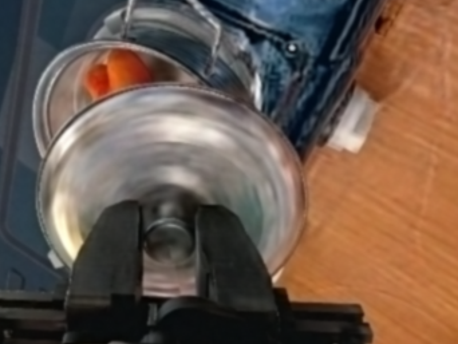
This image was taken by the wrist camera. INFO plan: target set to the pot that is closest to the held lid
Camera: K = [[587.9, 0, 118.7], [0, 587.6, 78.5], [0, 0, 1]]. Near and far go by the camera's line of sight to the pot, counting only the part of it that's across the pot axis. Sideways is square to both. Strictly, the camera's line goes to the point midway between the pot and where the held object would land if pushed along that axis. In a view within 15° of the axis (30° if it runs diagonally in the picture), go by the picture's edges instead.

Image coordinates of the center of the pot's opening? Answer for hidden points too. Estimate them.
(133, 155)

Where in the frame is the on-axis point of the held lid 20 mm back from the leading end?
(169, 238)

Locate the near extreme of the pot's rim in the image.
(192, 75)

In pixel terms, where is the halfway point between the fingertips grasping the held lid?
(169, 231)

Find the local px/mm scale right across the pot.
2.5

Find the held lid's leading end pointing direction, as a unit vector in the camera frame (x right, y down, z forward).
[0.08, -0.37, 0.92]

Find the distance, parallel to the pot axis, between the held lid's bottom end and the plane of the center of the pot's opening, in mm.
21.2 mm

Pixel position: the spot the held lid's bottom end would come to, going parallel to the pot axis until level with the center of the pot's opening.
(193, 170)

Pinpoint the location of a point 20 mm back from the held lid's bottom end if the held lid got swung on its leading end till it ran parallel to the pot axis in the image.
(143, 239)

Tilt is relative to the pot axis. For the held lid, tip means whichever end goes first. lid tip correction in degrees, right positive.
17

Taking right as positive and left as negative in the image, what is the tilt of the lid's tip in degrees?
-17°

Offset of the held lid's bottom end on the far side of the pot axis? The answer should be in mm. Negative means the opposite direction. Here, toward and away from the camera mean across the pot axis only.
-13.8

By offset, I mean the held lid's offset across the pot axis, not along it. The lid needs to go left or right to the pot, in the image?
Left

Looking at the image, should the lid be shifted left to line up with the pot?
Yes

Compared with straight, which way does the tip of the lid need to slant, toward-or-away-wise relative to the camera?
Toward the camera

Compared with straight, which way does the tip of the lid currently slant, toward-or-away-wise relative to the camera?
Away from the camera
